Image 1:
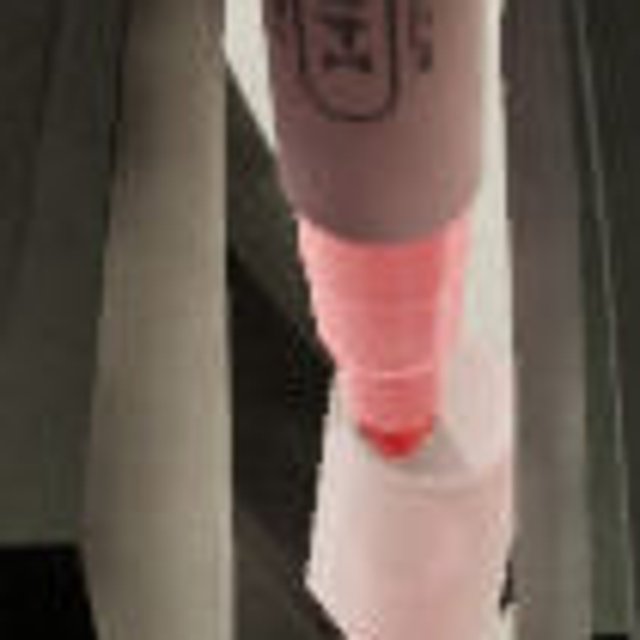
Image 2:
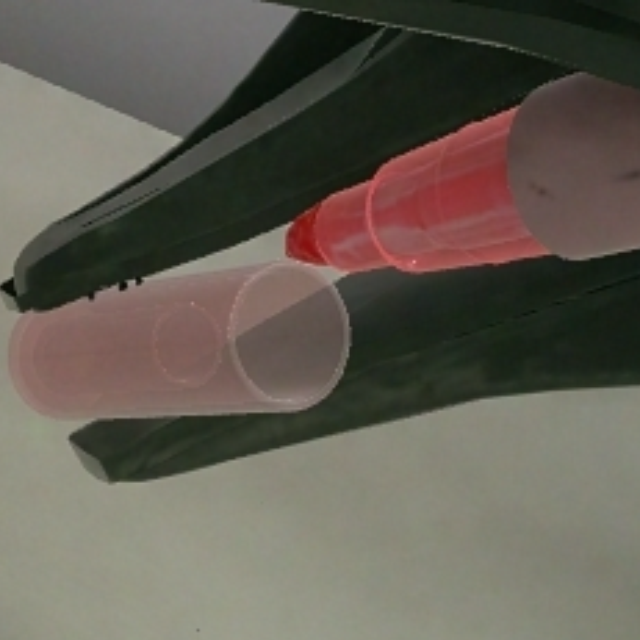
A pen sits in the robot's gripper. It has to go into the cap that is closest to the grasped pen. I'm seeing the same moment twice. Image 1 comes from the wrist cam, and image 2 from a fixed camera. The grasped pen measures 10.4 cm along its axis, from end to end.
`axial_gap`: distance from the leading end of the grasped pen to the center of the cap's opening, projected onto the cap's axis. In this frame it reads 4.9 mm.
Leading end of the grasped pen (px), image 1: (394, 454)
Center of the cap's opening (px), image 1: (430, 406)
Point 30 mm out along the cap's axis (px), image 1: (477, 90)
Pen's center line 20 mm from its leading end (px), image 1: (384, 245)
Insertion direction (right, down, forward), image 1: [-0.11, 0.57, 0.82]
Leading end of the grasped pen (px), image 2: (289, 244)
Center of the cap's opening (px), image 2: (290, 335)
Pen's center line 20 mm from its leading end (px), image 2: (486, 189)
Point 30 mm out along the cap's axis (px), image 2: (569, 308)
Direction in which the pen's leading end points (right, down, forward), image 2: [-0.50, 0.04, 0.87]
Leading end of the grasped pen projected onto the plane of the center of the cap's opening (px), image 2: (253, 251)
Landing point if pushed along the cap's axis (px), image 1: (388, 499)
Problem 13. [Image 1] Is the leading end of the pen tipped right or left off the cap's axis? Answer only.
Right
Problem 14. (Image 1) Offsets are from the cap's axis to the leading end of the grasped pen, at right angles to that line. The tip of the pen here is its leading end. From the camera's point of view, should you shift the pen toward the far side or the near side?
The far side
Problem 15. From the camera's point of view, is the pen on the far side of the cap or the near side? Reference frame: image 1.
The near side
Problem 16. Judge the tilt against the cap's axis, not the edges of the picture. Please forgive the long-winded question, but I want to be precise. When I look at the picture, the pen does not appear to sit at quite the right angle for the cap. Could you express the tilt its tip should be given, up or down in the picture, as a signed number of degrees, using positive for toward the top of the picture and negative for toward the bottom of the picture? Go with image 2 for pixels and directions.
+4°
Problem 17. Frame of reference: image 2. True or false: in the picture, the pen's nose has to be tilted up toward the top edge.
True
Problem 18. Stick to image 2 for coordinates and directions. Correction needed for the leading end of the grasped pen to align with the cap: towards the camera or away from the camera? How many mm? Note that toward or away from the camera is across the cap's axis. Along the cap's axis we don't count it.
2.7 mm away
